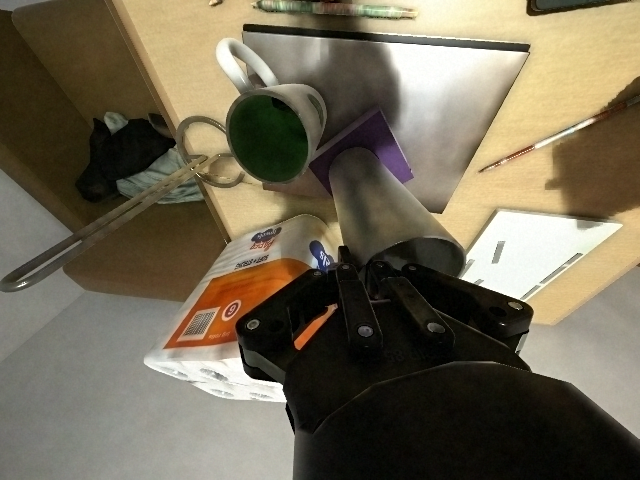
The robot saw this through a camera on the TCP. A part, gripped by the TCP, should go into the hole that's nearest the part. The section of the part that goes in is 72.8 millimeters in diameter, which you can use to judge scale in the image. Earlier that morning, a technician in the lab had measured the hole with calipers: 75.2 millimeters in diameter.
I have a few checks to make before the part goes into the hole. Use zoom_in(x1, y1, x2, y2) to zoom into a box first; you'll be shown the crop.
zoom_in(240, 110, 420, 290)
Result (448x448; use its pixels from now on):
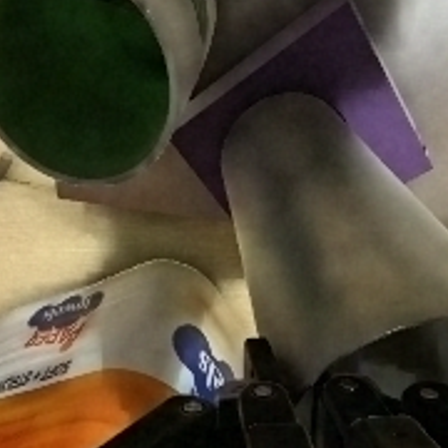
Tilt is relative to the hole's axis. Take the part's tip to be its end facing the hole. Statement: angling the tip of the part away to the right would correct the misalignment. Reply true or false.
true
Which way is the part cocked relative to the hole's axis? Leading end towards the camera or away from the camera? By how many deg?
away, 1°
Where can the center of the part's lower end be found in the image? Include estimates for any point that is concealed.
[283, 157]
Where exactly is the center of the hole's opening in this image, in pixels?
[287, 157]
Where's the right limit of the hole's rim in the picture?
[352, 160]
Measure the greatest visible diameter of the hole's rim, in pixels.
130 px
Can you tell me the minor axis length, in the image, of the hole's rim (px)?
121 px
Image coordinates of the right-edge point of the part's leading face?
[344, 154]
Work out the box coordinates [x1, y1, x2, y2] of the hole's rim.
[225, 91, 353, 214]
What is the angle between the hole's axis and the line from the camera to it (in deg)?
24°
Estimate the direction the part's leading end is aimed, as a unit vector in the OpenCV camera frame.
[-0.08, -0.64, 0.76]
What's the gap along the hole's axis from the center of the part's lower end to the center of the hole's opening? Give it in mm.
Hard to tell at this size: probably 0 to 28 mm. A closer look would help.
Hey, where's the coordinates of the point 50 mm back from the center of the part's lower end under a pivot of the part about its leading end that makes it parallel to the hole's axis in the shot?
[279, 199]
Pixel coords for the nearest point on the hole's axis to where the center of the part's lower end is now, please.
[287, 165]
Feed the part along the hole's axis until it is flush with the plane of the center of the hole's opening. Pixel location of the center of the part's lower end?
[283, 149]
